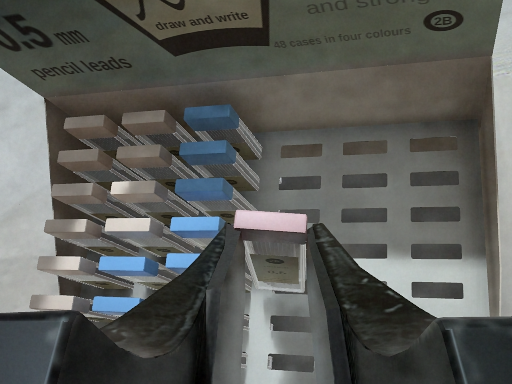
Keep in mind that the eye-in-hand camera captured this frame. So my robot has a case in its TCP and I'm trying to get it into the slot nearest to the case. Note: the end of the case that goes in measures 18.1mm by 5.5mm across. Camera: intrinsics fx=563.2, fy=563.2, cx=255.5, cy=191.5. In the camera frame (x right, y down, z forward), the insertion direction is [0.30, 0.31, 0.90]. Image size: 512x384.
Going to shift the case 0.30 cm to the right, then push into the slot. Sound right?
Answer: No. Tilt the case's back end 13 deg to the left and 2 deg toward the bottom of the picture, pivoting on its leading end. Then make that move, and guide it straight in.

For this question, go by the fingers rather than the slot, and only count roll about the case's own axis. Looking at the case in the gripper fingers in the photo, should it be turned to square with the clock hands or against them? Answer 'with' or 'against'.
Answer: against

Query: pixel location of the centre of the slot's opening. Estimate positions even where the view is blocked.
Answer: (294, 286)

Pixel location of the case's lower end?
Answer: (280, 284)

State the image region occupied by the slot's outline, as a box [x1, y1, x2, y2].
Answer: [271, 278, 317, 295]

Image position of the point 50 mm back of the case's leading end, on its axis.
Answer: (274, 246)

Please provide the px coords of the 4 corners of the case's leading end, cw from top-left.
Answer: (256, 275), (305, 279), (304, 293), (255, 289)

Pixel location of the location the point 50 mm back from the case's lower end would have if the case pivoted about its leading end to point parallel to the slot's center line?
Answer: (235, 255)

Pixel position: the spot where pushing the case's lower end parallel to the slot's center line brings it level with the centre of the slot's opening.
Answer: (286, 288)
